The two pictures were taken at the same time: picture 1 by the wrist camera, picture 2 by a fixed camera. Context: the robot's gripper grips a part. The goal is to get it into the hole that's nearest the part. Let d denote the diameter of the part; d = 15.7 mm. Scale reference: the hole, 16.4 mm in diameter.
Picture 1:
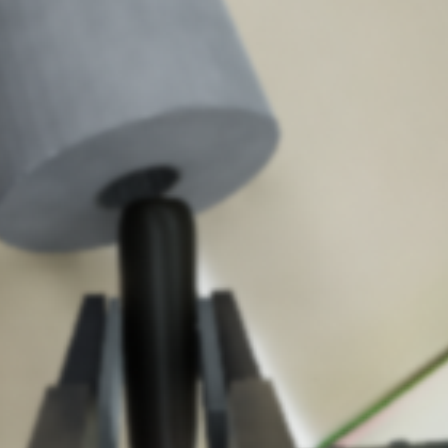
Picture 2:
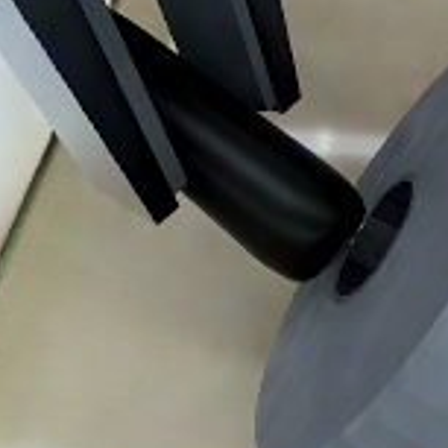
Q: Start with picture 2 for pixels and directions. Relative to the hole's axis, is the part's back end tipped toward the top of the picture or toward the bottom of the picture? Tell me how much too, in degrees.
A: Up, 10°
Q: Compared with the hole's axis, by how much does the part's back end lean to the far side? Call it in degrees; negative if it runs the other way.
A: 19
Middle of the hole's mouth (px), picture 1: (138, 188)
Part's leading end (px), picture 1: (156, 199)
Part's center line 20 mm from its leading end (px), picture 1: (158, 300)
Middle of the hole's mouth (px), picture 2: (372, 238)
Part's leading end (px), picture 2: (338, 250)
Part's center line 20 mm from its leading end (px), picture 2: (223, 156)
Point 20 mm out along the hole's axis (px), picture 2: (232, 159)
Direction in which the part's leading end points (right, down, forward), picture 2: [0.70, 0.62, -0.36]
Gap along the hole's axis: 2.7 mm
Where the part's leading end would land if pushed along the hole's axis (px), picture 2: (357, 261)
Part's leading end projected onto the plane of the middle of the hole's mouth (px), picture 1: (152, 188)
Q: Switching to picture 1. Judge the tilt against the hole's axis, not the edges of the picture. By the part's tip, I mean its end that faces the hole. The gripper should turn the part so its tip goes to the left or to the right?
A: So the tip goes to the left.
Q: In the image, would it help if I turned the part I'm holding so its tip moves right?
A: No
